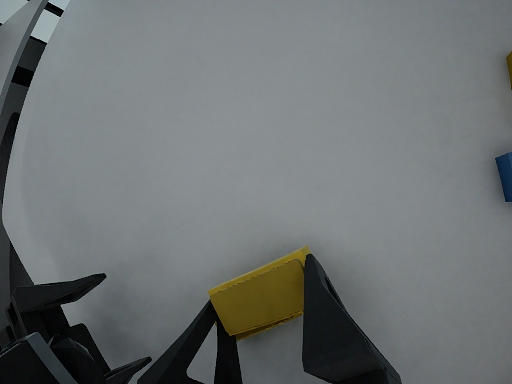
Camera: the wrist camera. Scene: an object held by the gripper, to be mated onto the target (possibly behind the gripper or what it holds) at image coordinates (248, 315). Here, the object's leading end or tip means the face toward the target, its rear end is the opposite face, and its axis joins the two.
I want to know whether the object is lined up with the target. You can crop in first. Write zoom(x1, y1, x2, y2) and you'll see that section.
zoom(180, 164, 400, 384)
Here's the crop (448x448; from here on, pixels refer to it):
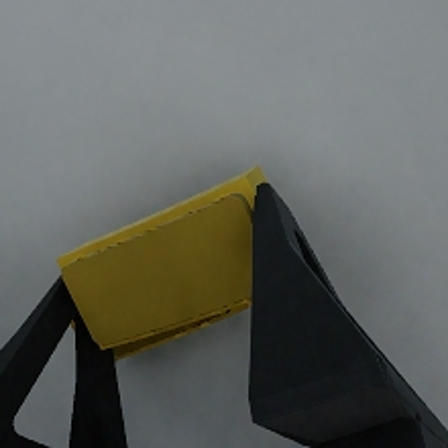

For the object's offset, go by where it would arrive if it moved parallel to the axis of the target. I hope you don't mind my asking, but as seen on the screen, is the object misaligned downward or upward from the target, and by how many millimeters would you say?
Upward, 22.1 mm

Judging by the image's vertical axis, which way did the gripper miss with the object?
Up

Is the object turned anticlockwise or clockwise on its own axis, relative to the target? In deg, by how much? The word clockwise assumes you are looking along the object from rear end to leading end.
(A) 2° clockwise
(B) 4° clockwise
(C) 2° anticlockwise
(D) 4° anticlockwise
B

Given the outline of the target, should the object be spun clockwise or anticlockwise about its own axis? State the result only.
anticlockwise

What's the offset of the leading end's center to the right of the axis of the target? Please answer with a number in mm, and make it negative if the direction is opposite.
+17.2

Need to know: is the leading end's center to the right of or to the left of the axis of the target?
right
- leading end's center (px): (188, 253)
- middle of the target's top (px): (140, 308)
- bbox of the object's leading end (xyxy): [85, 164, 305, 326]
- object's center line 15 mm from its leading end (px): (172, 269)
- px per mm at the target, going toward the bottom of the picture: 2.7
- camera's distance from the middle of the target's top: 18.3 cm
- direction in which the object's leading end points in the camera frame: [0.36, 0.05, 0.93]
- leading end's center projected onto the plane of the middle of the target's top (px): (191, 251)
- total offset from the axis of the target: 28.0 mm
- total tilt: 1°
